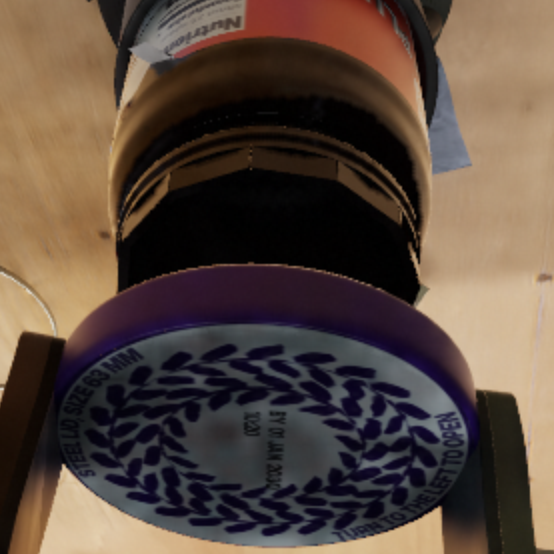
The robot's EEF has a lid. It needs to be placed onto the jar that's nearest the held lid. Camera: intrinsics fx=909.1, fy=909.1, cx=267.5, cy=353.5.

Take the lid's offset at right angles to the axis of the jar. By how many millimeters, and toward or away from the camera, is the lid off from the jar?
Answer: 10.0 mm toward the camera.
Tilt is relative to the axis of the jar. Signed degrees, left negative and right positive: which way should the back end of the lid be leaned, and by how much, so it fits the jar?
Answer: +2°
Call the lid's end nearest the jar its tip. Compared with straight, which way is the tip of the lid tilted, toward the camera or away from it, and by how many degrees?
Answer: Toward the camera, 6°
